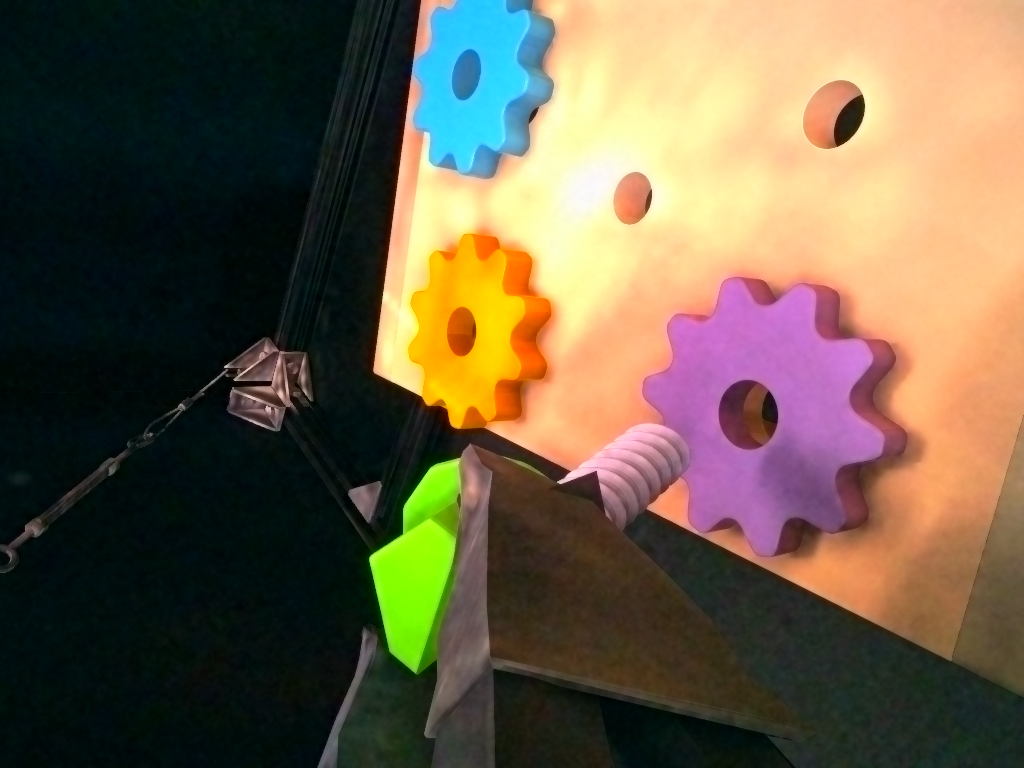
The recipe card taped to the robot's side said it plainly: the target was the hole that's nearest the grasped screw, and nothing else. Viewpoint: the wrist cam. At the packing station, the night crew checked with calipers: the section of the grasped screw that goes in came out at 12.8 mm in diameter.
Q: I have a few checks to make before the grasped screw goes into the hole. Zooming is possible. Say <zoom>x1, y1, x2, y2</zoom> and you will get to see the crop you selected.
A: <zoom>470, 230, 820, 580</zoom>
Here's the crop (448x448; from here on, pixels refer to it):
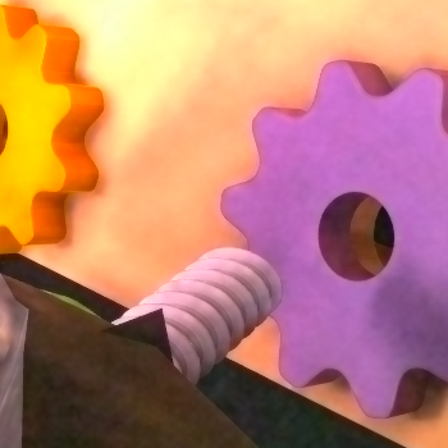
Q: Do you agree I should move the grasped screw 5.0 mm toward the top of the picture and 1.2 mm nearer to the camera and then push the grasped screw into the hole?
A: No. Tilt the grasped screw's tail end 18 degrees toward the top of the picture and 12 degrees further from the camera, pivoting on its leading end. Then make that move, and push it straight in.
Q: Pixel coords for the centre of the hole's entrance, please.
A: (354, 236)
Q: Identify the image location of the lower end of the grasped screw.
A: (246, 280)
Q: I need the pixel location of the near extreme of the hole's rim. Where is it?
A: (393, 233)
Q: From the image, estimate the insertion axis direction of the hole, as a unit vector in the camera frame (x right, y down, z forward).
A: [0.77, -0.01, 0.64]
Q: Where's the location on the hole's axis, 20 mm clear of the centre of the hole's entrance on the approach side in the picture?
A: (269, 241)
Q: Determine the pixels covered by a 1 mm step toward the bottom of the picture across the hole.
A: 6.7
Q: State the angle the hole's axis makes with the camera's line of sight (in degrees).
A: 35 degrees
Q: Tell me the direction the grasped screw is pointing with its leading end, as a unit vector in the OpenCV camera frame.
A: [0.56, -0.30, 0.77]
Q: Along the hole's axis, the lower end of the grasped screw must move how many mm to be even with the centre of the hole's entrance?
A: 24.1 mm
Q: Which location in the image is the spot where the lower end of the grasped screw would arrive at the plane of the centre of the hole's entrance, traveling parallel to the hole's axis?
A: (351, 270)
